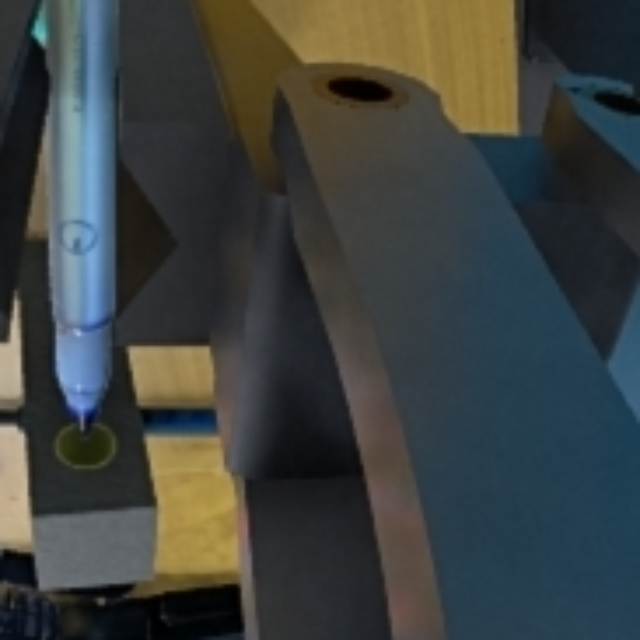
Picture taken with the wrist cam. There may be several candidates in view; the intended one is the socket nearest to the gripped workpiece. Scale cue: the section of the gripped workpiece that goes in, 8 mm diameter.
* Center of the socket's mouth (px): [85, 445]
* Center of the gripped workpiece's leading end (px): [85, 439]
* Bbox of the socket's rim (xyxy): [57, 424, 113, 466]
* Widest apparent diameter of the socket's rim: 56 px
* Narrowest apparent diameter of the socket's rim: 42 px
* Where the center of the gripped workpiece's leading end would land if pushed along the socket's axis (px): [85, 445]
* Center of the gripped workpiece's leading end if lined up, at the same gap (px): [85, 439]
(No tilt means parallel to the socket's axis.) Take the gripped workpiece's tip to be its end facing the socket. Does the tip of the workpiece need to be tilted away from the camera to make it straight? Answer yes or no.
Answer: yes
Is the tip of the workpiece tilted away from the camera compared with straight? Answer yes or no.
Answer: no
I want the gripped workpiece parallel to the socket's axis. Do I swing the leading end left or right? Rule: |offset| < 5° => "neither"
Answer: neither
